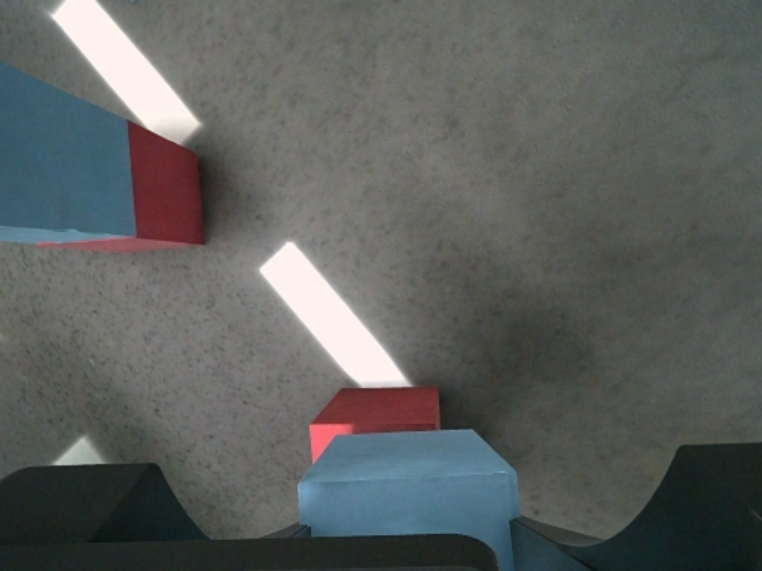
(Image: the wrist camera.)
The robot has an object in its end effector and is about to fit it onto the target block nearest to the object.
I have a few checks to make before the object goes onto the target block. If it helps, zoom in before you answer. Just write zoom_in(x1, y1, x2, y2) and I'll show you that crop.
zoom_in(200, 211, 560, 571)
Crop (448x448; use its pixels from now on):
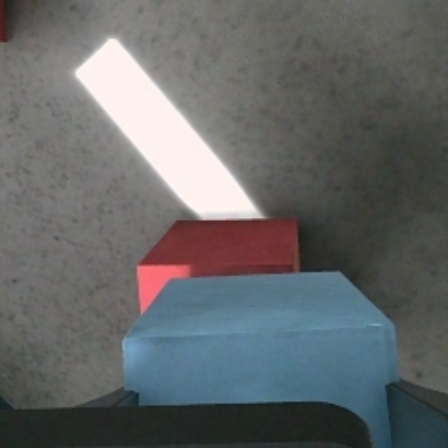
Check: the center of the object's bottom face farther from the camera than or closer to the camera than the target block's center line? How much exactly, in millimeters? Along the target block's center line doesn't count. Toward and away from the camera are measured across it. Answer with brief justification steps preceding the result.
Leading end at (257, 365), target block at (218, 343)
Gap along the axis ≈ 13.4 mm
Pushed straight on, it lands at (260, 344)
Its miss has a component of 11.0 px closer to the camera
Scale that way ≈ 2.56 px/mm
Offset = 11.0 / 2.56 = 4.3 mm
=> 4.3 mm closer
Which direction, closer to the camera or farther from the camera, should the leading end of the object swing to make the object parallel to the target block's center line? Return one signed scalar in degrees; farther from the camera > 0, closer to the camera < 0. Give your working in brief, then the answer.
If it were straight, the object would be seen about 32° from end-on
It's seen about 20° from end-on
Its tail end leans 32 - 20 = 12° closer to the camera, so its leading end points farther from the camera
=> -12
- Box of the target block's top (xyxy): [136, 263, 303, 425]
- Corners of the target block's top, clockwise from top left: (136, 264), (293, 263), (303, 425), (146, 419)
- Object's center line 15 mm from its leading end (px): (259, 384)
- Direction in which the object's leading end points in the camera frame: [0.03, 0.16, 0.99]
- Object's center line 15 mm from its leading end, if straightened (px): (253, 393)
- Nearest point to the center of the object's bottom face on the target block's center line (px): (212, 364)
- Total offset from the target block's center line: 16.0 mm
